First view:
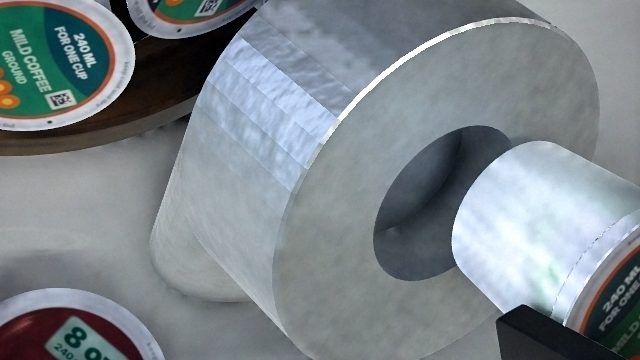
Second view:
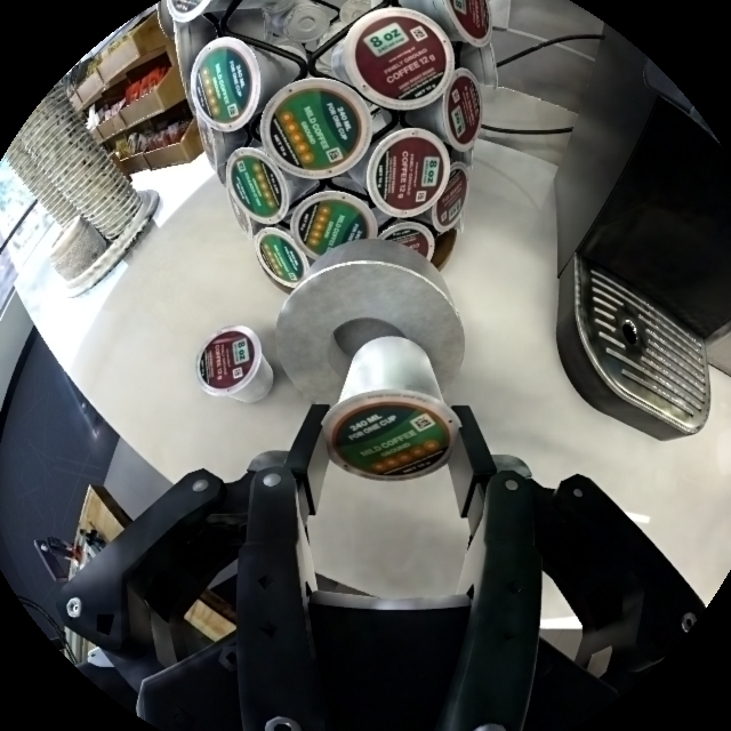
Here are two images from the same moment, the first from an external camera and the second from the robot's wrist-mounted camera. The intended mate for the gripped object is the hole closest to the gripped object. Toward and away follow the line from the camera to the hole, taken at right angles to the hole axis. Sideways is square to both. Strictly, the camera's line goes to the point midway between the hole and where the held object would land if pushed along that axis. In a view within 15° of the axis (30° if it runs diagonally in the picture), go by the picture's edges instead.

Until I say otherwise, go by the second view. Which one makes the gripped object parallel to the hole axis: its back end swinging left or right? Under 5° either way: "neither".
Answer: neither

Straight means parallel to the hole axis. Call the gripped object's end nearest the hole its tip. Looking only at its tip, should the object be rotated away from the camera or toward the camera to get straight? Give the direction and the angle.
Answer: Toward the camera, 2°

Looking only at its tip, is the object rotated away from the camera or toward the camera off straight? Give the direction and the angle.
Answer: Away from the camera, 2°
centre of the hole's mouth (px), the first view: [446, 205]
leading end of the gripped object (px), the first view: [508, 207]
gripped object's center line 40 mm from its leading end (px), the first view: [633, 299]
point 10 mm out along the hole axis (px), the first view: [474, 228]
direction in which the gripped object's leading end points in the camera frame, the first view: [-0.57, -0.47, 0.68]
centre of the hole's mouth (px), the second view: [368, 355]
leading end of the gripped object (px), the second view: [390, 368]
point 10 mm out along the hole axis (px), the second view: [366, 368]
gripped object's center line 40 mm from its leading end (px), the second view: [390, 434]
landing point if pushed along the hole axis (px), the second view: [391, 357]
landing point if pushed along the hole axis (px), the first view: [484, 188]
